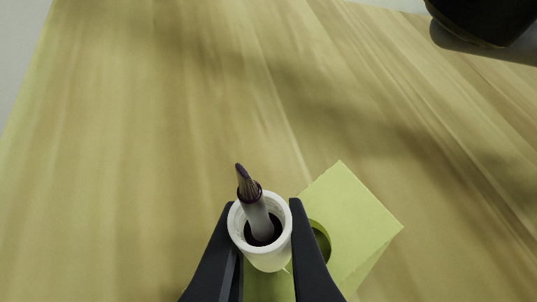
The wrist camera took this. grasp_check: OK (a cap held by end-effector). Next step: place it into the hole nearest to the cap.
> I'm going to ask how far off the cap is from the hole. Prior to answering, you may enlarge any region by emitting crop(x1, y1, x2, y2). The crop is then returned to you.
crop(200, 112, 390, 302)
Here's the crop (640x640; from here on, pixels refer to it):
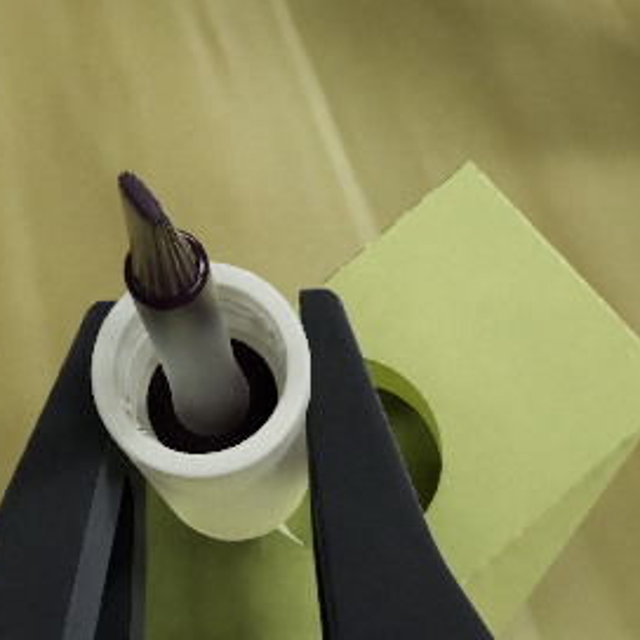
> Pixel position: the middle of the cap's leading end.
[234, 462]
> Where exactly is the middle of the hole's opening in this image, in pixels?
[343, 453]
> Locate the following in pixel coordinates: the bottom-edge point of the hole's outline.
[346, 555]
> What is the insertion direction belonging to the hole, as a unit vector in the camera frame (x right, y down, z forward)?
[0.14, 0.32, 0.94]
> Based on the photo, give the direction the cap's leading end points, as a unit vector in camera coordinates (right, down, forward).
[0.07, 0.39, 0.92]
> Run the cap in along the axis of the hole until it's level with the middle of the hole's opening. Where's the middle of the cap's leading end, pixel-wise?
[238, 464]
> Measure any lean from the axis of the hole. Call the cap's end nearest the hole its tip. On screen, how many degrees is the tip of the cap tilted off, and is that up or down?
4°, down
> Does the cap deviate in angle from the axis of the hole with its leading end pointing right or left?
Left
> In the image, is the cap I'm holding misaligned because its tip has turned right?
No
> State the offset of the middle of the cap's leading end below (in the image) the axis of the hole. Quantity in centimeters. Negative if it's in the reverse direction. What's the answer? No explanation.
0.10
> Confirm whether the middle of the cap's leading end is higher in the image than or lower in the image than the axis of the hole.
Lower
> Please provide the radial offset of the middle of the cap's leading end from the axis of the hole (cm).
1.11 cm
